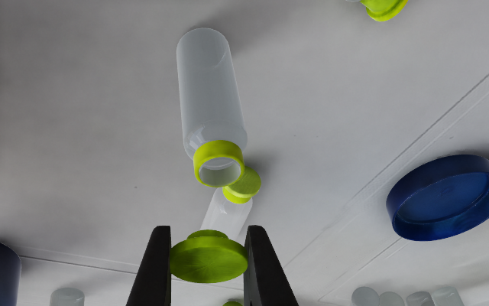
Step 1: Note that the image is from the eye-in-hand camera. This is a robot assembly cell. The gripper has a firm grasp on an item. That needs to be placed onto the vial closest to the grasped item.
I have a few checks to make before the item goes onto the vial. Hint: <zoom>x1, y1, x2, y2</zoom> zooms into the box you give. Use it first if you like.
<zoom>50, 56, 300, 306</zoom>
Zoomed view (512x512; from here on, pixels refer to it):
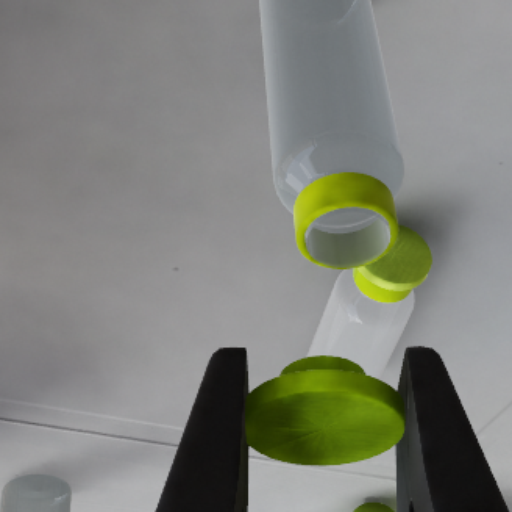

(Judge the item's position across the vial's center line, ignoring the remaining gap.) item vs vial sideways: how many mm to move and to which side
5.2 mm, right

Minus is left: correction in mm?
5.2 mm

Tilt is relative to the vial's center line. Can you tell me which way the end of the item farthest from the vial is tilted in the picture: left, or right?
Left

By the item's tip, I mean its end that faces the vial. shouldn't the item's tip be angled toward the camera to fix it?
no

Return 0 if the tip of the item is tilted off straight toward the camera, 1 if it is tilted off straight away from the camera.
0

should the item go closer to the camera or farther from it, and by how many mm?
farther from the camera, 11.2 mm

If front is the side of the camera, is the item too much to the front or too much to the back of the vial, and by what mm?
Too much to the front, 11.2 mm.

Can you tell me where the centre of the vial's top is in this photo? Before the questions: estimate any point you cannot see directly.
(348, 238)

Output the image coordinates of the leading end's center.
(323, 376)

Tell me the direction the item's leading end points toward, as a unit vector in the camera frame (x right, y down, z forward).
[-0.05, -0.78, 0.62]

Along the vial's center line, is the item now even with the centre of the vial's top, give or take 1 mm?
No

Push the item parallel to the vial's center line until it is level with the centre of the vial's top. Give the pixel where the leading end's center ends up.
(301, 187)

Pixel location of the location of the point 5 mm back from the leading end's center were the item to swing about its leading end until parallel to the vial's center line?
(327, 416)

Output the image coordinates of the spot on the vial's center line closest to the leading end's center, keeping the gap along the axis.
(375, 421)
